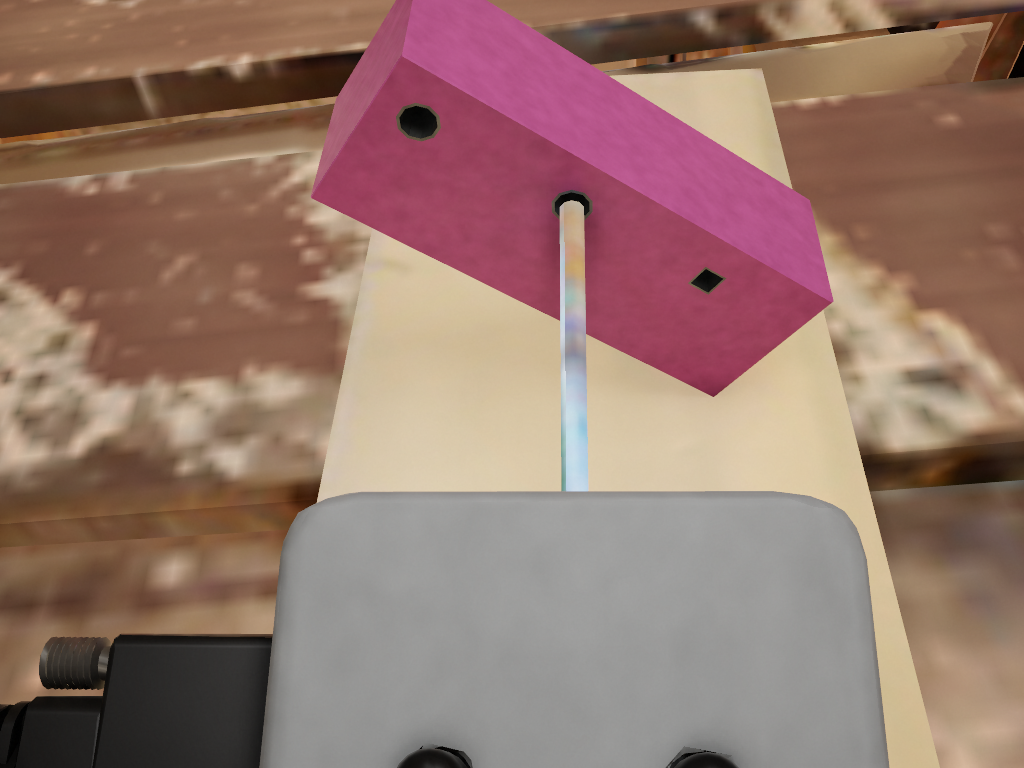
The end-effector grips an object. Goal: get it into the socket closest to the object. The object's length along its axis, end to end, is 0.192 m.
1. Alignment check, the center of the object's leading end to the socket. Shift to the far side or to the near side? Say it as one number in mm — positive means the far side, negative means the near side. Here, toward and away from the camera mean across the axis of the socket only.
2
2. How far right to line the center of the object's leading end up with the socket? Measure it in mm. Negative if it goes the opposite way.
0
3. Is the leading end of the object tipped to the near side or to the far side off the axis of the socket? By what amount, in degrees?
6 degrees to the near side
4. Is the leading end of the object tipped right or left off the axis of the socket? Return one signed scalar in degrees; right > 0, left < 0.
0
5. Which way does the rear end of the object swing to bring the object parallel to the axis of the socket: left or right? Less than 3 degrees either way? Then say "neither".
neither
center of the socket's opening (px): (572, 206)
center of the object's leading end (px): (571, 205)
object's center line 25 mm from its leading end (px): (572, 277)
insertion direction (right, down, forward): [0.04, -0.75, 0.66]
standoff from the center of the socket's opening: 1 mm
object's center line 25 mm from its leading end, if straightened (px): (571, 270)
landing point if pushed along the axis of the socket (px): (571, 201)
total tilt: 6 degrees
